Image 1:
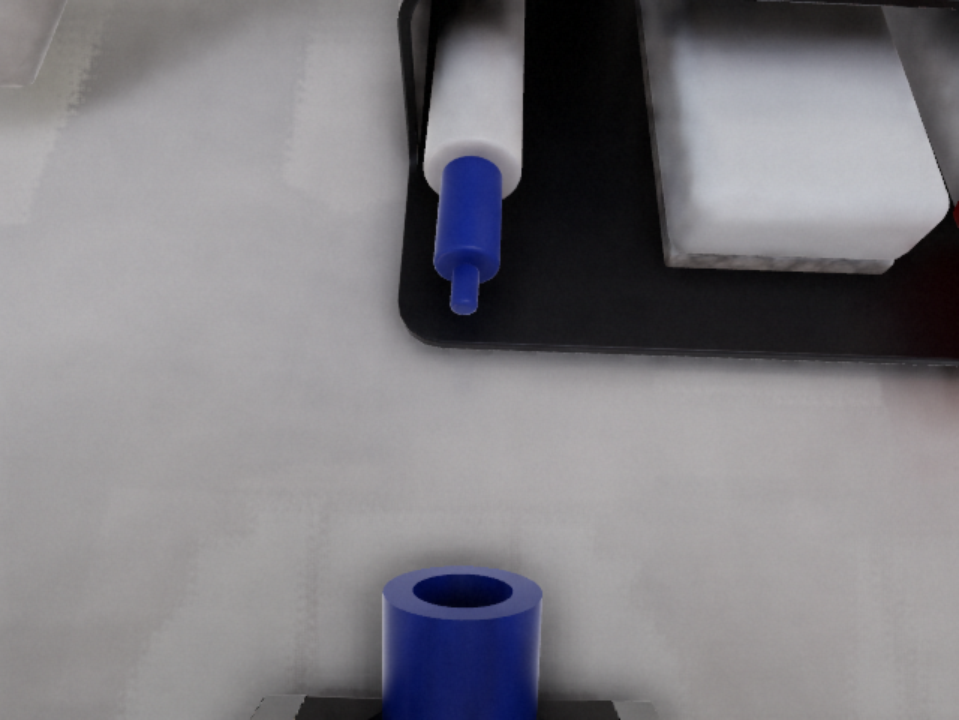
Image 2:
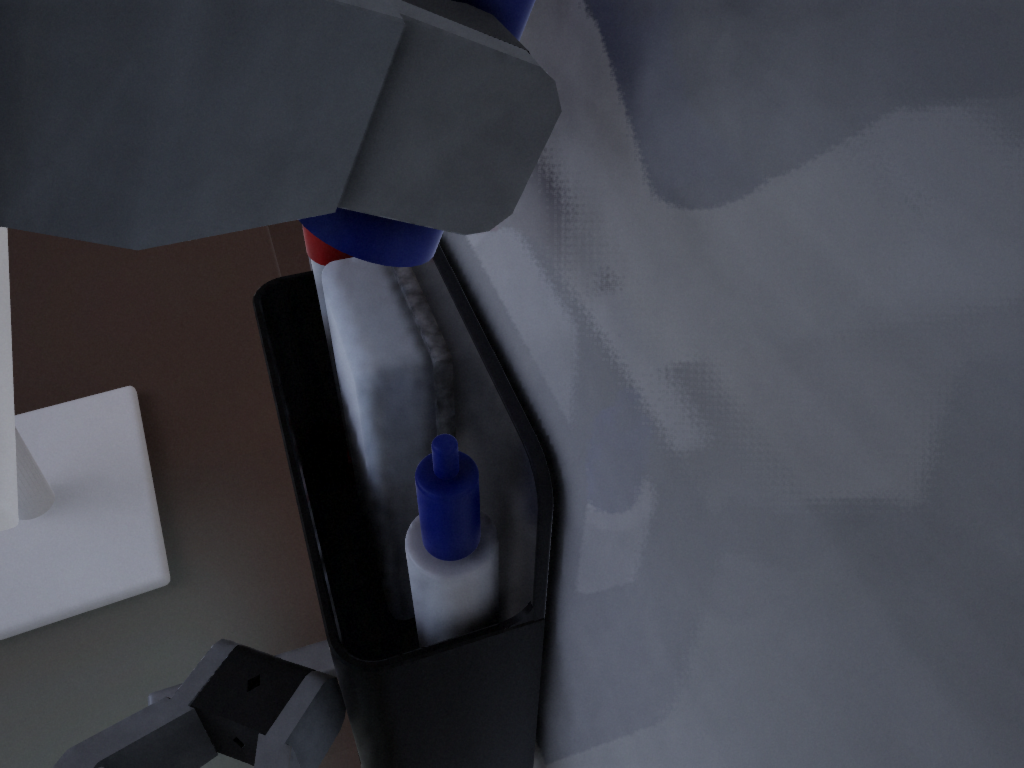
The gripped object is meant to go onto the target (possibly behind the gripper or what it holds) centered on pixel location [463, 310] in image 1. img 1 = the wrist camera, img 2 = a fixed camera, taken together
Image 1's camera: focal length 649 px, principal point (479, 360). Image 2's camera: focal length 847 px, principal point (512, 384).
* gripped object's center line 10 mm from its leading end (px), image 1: (460, 674)
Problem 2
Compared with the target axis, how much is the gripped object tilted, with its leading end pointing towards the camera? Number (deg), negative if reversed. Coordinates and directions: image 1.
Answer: 25
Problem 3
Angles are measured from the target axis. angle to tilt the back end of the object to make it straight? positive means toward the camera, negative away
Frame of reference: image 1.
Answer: +25°
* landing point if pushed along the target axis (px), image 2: (392, 446)
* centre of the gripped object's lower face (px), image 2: (365, 223)
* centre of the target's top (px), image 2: (444, 441)
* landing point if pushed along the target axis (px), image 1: (474, 282)
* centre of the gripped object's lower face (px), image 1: (462, 589)
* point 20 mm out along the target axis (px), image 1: (458, 429)
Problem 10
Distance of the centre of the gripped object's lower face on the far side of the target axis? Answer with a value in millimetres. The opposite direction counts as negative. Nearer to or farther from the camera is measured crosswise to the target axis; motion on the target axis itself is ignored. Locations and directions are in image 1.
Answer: -8
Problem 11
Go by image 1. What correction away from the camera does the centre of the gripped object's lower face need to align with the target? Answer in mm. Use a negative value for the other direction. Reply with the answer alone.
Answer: 8
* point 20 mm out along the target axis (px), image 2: (439, 351)
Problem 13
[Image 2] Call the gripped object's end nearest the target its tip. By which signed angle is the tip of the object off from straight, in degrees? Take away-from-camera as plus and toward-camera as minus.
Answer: -6°
